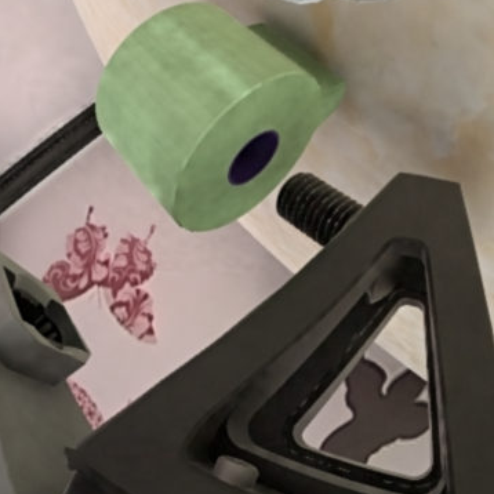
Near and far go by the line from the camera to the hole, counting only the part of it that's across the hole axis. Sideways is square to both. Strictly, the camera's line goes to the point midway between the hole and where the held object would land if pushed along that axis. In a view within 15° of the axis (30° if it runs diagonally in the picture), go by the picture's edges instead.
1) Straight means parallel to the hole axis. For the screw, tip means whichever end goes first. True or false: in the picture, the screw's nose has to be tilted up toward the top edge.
True

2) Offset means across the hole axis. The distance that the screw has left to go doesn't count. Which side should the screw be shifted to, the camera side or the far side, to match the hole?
The camera side, 4.8 mm.

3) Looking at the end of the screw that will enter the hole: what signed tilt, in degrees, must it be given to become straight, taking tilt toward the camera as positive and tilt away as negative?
12.8°

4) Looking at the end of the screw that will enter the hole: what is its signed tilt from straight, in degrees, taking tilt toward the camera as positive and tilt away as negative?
-12.8°

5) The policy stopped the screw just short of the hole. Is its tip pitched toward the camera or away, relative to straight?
Its tip is pitched away from the camera.
